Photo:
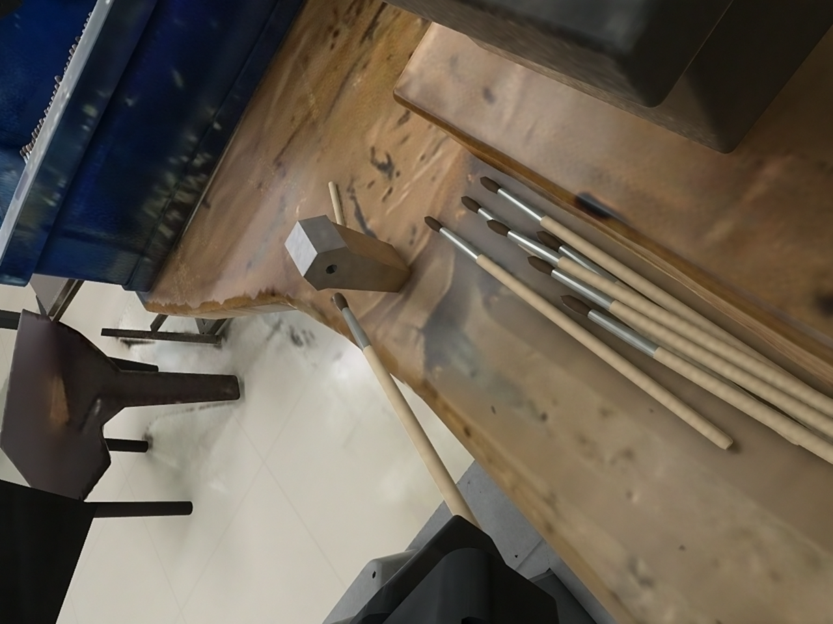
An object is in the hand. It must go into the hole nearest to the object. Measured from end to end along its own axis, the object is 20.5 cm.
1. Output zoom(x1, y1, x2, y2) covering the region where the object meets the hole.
zoom(290, 240, 390, 340)
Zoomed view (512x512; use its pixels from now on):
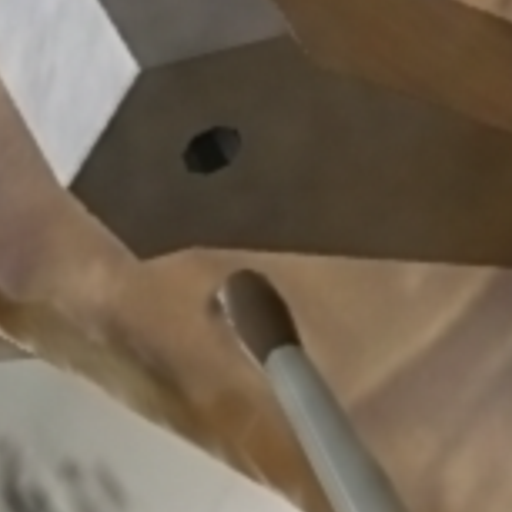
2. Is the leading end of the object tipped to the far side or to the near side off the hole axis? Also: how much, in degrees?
15° to the far side
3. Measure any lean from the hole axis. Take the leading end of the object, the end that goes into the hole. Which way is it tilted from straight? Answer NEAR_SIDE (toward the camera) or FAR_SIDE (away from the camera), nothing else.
FAR_SIDE
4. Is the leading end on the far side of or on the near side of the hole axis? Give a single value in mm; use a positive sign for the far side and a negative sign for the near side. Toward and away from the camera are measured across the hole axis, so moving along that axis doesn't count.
0.3
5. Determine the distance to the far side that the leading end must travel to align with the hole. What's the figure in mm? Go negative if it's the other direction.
-0.3
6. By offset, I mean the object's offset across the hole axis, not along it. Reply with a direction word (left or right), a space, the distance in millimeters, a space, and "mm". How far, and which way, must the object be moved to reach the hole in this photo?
right 4.7 mm
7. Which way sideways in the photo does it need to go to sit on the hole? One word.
right
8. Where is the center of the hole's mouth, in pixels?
(212, 150)
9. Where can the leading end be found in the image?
(233, 272)
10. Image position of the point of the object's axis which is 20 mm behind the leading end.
(292, 373)
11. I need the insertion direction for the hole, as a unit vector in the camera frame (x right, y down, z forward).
[-0.48, -0.69, 0.55]
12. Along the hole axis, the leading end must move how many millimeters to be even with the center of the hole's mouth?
15.8 mm
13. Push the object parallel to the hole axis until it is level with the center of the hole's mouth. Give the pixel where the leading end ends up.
(175, 174)
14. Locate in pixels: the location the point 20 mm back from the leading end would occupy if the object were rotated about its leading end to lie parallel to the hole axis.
(312, 405)
